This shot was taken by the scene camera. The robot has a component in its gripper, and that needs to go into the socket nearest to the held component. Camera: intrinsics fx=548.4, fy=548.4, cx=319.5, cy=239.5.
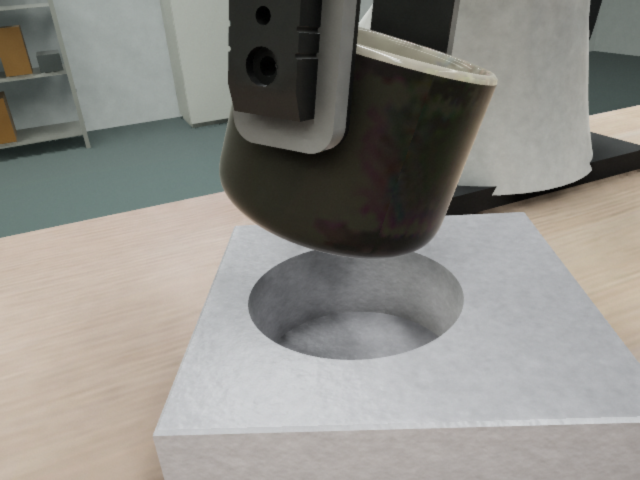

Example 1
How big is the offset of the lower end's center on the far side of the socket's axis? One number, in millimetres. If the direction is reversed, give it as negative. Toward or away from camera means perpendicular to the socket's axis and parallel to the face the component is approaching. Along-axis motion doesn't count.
-2
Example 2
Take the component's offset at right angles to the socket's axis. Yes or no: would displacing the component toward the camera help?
No
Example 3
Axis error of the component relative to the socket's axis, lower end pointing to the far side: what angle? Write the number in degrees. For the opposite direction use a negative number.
-1
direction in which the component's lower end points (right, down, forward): [-0.26, 0.87, 0.42]
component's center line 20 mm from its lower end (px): [345, 140]
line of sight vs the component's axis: 68 degrees
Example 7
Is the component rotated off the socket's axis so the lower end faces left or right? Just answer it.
left
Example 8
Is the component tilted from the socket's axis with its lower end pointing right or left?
left
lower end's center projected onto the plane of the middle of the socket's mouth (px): [330, 297]
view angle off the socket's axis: 58 degrees
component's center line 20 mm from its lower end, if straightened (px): [319, 138]
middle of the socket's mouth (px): [354, 292]
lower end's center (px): [324, 213]
